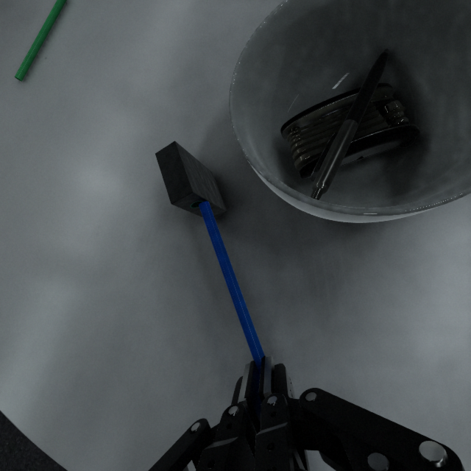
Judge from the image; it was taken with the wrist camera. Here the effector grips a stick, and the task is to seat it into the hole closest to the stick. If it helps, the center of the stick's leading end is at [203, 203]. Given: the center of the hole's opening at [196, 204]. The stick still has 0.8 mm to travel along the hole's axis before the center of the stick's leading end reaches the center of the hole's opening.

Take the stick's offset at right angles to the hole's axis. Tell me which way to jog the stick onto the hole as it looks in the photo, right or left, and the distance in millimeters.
Left, 5 millimeters
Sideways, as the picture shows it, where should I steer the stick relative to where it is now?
Further left
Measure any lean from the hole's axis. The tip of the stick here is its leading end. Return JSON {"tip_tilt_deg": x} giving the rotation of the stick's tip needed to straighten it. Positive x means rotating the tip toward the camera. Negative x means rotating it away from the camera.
{"tip_tilt_deg": -4}
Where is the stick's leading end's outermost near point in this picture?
[203, 201]
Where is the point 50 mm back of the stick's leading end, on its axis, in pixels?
[226, 266]
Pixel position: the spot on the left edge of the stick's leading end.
[198, 205]
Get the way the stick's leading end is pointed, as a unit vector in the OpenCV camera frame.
[-0.35, -0.92, 0.19]
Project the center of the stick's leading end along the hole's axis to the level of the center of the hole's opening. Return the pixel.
[203, 202]
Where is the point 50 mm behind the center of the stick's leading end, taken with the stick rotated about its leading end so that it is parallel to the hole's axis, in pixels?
[226, 266]
